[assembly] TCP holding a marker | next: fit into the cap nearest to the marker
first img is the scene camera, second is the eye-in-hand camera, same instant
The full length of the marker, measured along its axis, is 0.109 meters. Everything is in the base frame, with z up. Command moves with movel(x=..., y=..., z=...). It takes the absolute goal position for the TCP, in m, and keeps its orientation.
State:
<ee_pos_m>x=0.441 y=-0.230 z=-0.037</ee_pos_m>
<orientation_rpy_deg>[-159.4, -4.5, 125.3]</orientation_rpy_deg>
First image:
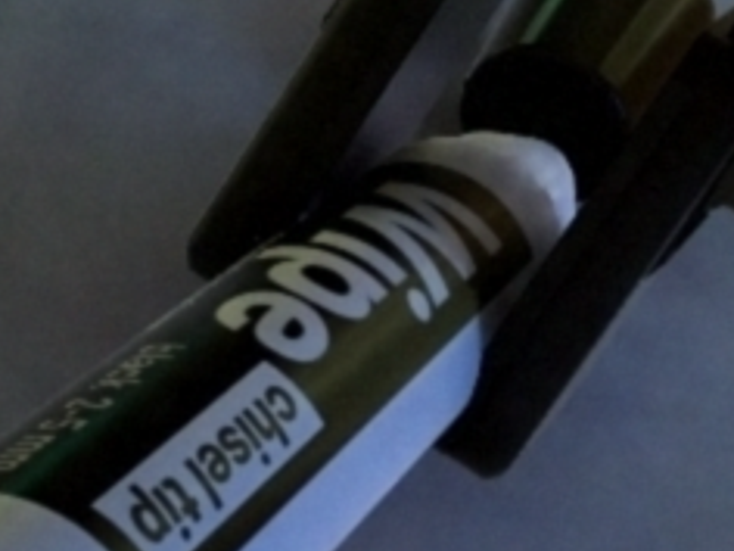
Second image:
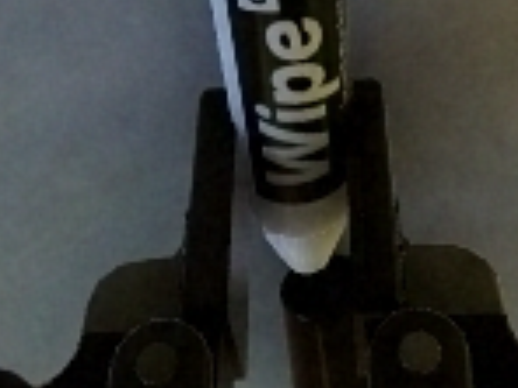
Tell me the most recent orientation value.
[-159.4, -4.5, 125.3]
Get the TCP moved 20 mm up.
movel(x=0.441, y=-0.230, z=-0.017)
